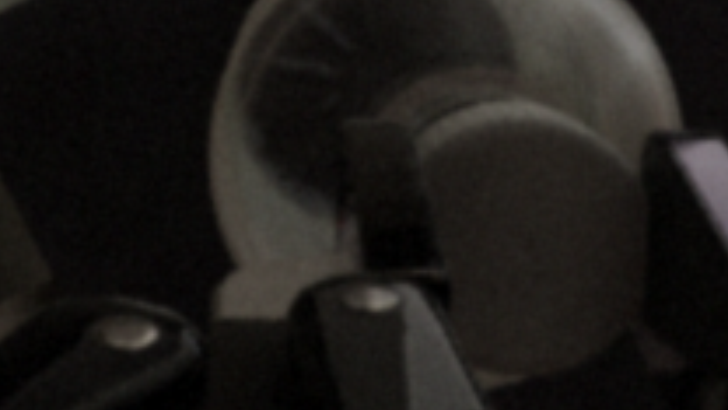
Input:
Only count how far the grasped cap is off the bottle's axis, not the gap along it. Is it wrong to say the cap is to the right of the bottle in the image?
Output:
No
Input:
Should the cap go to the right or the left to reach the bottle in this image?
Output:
The left
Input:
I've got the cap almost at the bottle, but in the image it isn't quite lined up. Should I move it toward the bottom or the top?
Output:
top
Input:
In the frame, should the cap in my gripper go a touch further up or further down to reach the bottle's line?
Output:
up
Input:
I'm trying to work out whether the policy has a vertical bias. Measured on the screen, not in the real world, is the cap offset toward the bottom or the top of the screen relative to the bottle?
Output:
Bottom
